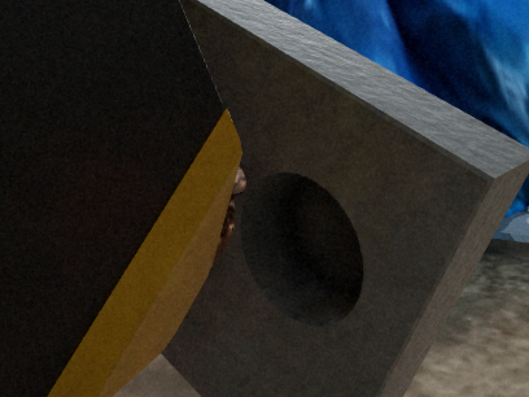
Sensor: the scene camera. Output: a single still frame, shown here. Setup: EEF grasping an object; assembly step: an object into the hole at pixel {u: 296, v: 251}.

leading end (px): [235, 179]
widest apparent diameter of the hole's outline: 162 px
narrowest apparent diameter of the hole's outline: 111 px
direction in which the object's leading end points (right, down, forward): [0.62, -0.27, 0.73]
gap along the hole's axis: 0.8 mm
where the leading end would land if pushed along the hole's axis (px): [237, 178]
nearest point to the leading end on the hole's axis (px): [294, 252]

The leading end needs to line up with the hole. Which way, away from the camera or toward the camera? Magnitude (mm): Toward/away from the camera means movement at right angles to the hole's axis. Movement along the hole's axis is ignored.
toward, 9.2 mm

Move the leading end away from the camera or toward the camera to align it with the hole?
toward

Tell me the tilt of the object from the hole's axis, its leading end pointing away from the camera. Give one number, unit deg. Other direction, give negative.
-1

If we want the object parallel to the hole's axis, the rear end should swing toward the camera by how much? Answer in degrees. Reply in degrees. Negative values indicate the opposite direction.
1
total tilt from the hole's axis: 1°
